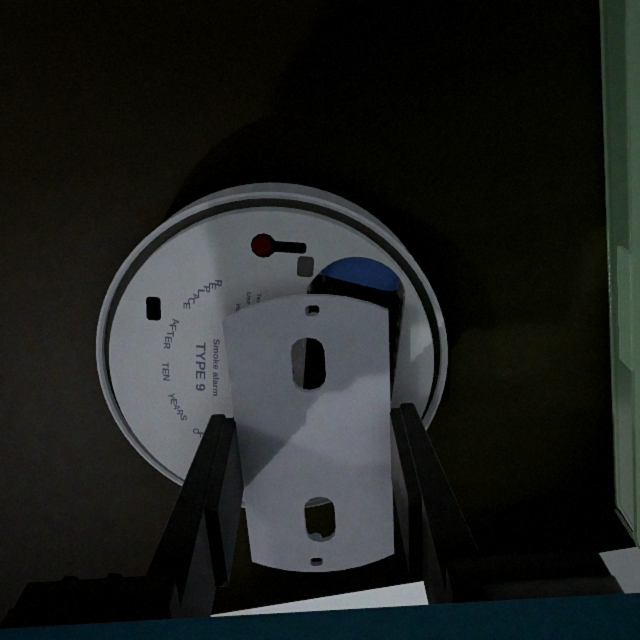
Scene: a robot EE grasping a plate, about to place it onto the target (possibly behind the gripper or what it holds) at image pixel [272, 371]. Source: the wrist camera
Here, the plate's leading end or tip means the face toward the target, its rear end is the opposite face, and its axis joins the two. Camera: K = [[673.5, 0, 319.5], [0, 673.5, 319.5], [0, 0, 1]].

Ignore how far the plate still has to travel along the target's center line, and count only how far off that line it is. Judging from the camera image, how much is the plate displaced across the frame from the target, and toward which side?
13.1 mm toward the right

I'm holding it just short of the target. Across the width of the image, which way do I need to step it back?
To the left.

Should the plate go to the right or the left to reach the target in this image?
The left

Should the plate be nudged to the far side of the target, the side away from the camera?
No
